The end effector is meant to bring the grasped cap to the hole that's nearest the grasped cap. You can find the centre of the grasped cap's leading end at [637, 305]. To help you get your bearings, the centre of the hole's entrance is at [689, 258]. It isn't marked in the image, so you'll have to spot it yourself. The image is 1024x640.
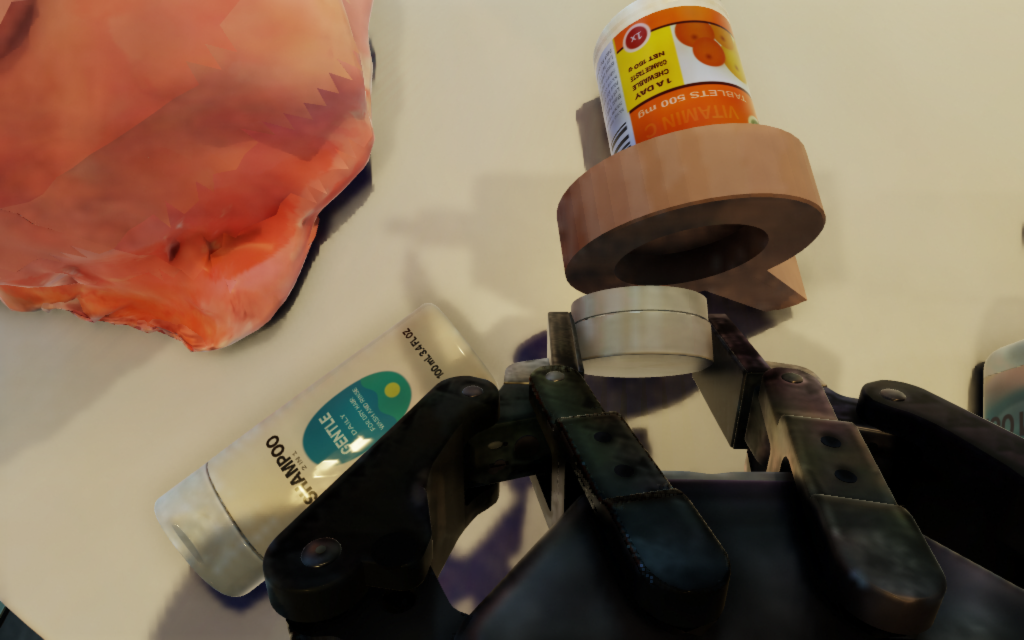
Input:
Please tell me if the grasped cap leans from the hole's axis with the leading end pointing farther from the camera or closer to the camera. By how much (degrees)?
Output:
0 degrees

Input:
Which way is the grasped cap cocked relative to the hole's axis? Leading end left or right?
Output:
right

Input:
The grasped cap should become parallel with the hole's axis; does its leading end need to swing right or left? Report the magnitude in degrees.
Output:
8 degrees left
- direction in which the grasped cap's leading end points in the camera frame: [0.01, -0.97, 0.25]
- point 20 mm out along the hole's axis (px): [703, 324]
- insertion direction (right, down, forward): [-0.11, -0.95, 0.29]
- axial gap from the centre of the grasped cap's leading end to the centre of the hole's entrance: 11.6 mm
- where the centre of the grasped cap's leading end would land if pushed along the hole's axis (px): [630, 268]
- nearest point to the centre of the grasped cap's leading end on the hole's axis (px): [697, 296]
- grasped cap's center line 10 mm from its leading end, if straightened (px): [643, 339]
